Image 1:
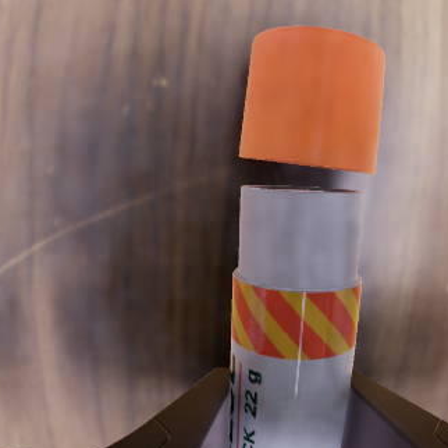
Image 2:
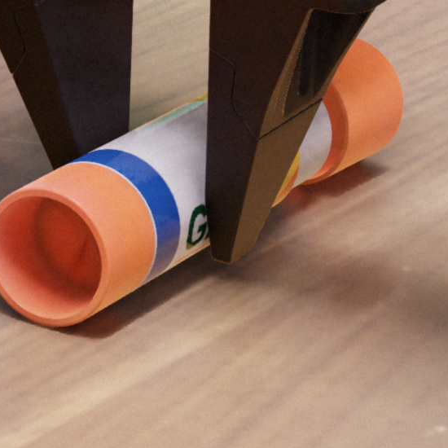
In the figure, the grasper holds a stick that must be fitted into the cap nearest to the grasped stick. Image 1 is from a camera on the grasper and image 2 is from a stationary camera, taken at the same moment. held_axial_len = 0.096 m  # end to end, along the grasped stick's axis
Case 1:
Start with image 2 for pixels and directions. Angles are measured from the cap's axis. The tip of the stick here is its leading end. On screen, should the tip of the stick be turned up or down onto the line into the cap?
down
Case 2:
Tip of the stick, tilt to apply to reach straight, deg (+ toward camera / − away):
4.1°
